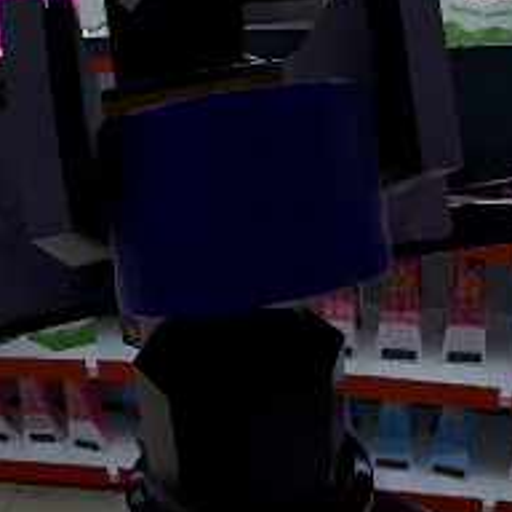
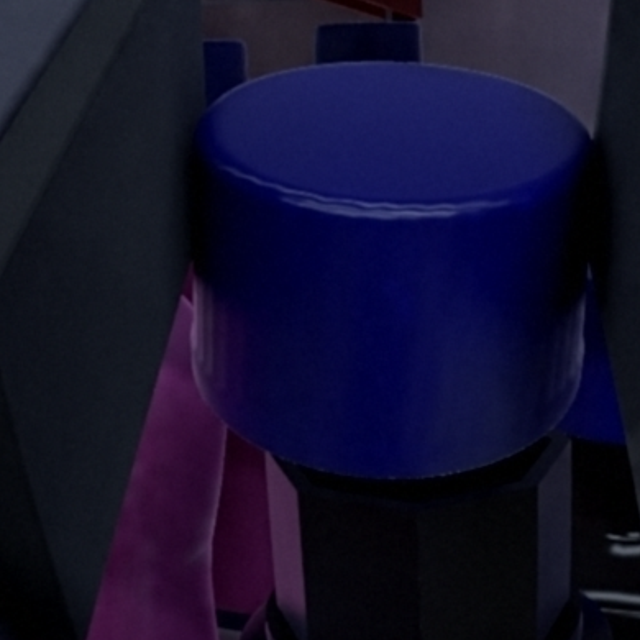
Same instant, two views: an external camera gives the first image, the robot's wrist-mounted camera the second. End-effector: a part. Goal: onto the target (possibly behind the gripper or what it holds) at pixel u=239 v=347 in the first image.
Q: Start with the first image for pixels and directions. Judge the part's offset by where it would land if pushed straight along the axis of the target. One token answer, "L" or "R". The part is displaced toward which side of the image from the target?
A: R

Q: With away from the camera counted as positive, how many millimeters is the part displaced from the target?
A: 1 mm

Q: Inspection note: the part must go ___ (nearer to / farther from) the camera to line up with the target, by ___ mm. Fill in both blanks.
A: Nearer to, 1 mm

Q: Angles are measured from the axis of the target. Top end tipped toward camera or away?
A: away

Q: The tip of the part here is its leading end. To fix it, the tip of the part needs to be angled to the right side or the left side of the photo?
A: It needs to be angled to the left side.

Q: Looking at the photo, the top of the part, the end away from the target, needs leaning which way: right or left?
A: right
